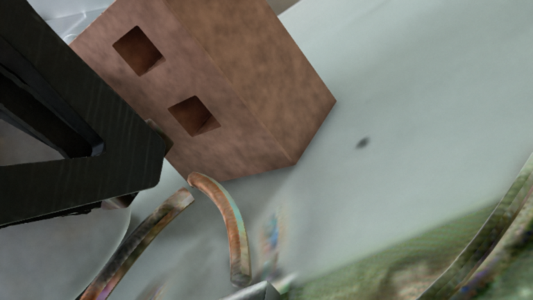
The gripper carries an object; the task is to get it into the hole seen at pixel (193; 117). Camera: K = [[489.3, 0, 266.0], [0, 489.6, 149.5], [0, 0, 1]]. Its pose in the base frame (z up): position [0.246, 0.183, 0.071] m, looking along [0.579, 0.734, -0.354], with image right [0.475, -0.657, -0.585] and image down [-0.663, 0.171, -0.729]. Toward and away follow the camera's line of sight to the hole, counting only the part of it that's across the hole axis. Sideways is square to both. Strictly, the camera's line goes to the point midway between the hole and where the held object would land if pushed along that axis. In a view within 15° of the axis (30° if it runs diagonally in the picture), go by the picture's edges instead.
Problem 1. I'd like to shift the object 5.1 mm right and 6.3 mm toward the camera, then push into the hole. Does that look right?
Not yet. That move goes the wrong way. Swing the object's rear end 4° left, pivoting on its leading end. Turn it 3° counterclockwise, as seen from its rear end. Shift the object 5.1 mm right and 6.3 mm away from the camera. Then push it straight in.
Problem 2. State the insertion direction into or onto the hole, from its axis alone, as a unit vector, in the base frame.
[1.00, 0.00, 0.00]
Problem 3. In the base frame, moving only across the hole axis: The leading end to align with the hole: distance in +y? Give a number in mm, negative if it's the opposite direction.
4.9
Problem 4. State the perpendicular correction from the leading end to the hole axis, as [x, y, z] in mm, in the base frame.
[0.0, 4.9, -6.5]
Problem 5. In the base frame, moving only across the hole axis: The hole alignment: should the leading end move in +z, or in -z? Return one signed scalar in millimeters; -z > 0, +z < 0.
6.5
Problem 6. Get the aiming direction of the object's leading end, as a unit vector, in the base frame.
[1.00, 0.00, 0.08]
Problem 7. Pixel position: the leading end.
[150, 134]
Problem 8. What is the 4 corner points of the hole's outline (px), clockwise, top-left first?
[166, 108], [195, 94], [222, 126], [191, 137]
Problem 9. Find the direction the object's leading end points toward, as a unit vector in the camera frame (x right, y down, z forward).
[0.43, -0.72, 0.55]
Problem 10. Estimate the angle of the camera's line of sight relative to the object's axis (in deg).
63°
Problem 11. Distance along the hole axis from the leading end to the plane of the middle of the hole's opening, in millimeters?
16.3 mm
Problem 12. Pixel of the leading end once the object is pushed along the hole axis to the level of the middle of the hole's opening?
[188, 94]
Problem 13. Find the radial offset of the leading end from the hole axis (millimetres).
8.1 mm
